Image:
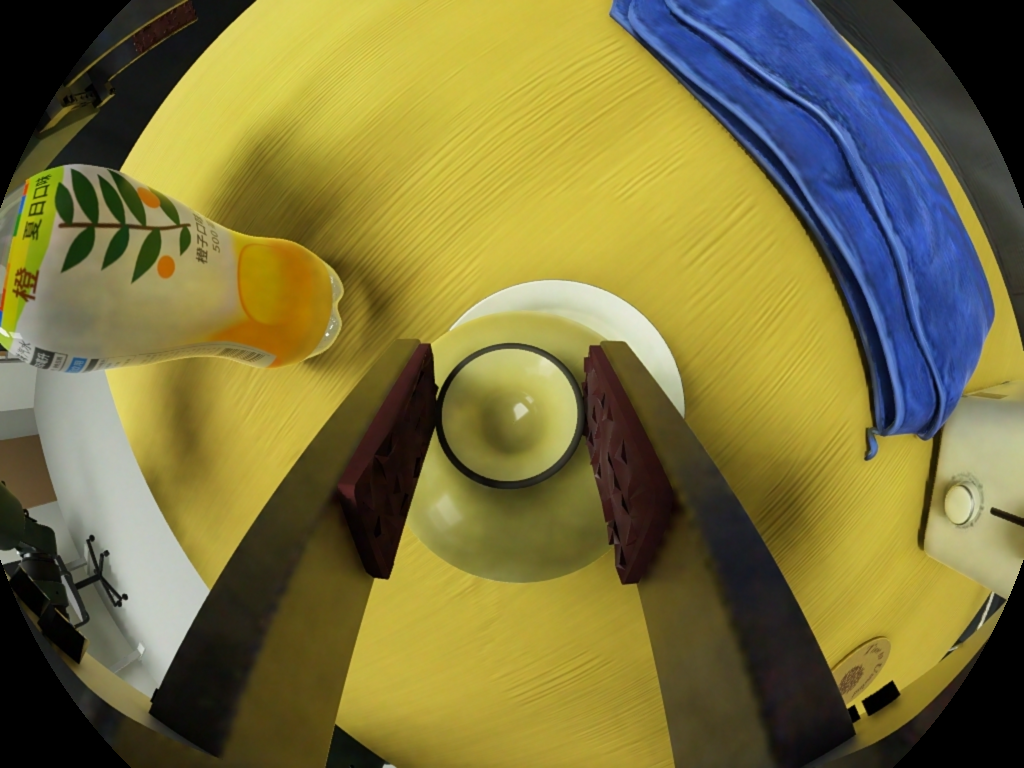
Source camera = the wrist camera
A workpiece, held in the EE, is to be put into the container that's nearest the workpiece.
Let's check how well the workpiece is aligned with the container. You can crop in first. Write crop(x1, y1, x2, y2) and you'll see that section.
crop(290, 190, 820, 720)
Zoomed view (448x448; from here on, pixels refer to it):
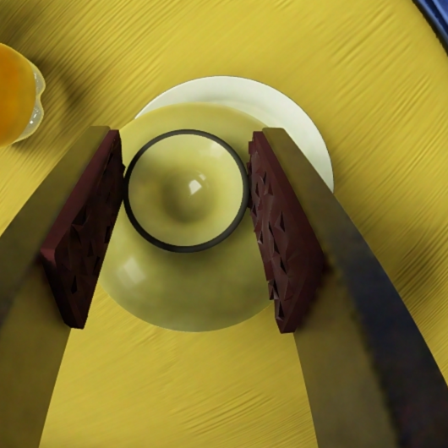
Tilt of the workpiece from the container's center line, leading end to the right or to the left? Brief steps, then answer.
Leading end at (193,211)
30 mm back along its center line: (185,188)
If it were straight, that would be at (177,238)
The difference has a component of 6.3 px to the right
At about 4.57 px/mm, that's 6.3 / 4.57 = 1.4 mm
Its rear end leans asin(1.4 / 30) = 3° that way, so its leading end points to the left
Answer: Left
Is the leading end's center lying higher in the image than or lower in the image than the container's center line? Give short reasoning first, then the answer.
Leading end at (193,211), container at (221,191)
Gap along the axis ≈ 25.2 mm
Pushed straight in, it lands at (200,198)
Its miss has a component of 7.3 px toward the bottom of the picture
Scale that way ≈ 2.56 px/mm
Offset = 7.3 / 2.56 = 2.9 mm
Answer: Lower
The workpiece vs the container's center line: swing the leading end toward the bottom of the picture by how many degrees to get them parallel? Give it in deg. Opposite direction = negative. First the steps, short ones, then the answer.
Leading end at (193,211)
30 mm back along its center line: (185,188)
If it were straight, that would be at (177,238)
The difference has a component of 47.8 px toward the top of the picture
At about 4.5 px/mm, that's 47.8 / 4.5 = 10.6 mm
Its rear end leans asin(10.6 / 30) = 21° that way, so its leading end points toward the bottom of the picture
Answer: -21
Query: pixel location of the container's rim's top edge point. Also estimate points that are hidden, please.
(221,79)
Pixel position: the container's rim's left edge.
(114,189)
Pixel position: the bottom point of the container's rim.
(219,294)
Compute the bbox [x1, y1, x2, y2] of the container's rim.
[114, 79, 330, 293]
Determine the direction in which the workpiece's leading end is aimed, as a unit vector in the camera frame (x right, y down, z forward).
[0.08, 0.31, 0.95]
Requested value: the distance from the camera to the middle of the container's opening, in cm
12.2 cm
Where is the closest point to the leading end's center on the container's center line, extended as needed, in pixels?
(219,202)
